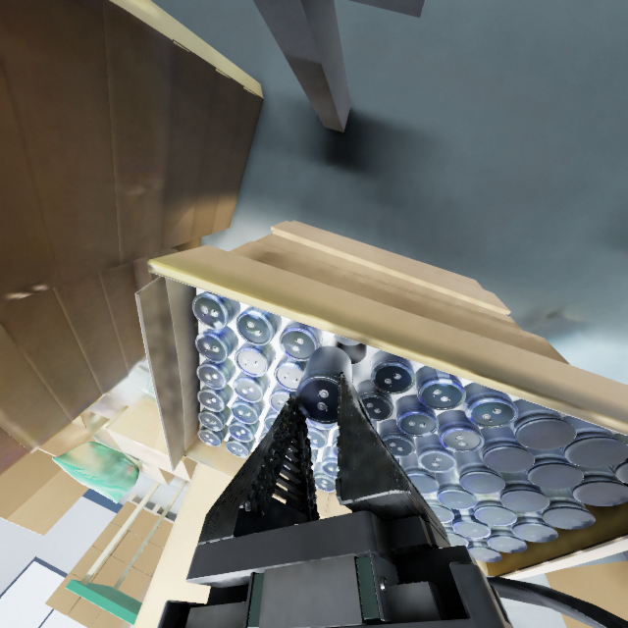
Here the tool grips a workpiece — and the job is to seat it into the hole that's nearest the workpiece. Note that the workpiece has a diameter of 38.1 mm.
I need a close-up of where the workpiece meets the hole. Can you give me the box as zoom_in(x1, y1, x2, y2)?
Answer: zoom_in(280, 320, 430, 470)
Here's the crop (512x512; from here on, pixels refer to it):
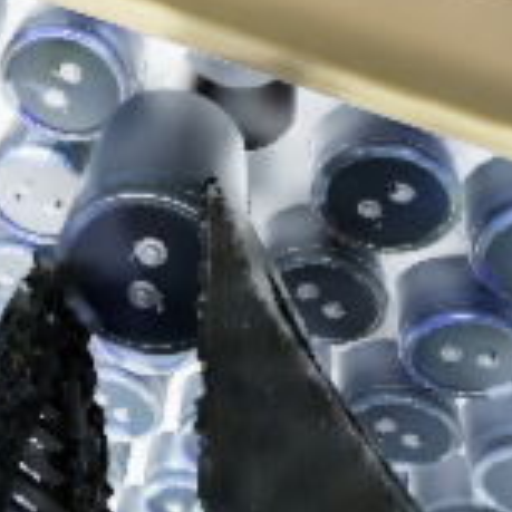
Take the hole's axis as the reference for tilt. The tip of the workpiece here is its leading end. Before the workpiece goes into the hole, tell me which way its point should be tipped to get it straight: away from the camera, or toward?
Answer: Toward
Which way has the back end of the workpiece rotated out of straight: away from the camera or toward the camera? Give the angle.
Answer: Toward the camera, 12.8°
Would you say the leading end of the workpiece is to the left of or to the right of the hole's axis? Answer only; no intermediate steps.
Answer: left
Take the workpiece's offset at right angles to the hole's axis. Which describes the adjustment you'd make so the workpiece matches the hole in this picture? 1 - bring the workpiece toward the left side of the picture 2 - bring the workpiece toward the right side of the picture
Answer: 2
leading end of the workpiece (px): [171, 154]
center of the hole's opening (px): [229, 100]
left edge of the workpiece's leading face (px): [99, 140]
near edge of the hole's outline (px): [240, 43]
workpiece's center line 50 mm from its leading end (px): [146, 277]
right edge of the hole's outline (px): [298, 113]
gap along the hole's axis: 27.4 mm
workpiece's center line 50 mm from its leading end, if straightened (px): [134, 318]
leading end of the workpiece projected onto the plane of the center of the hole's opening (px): [184, 92]
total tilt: 12.8°
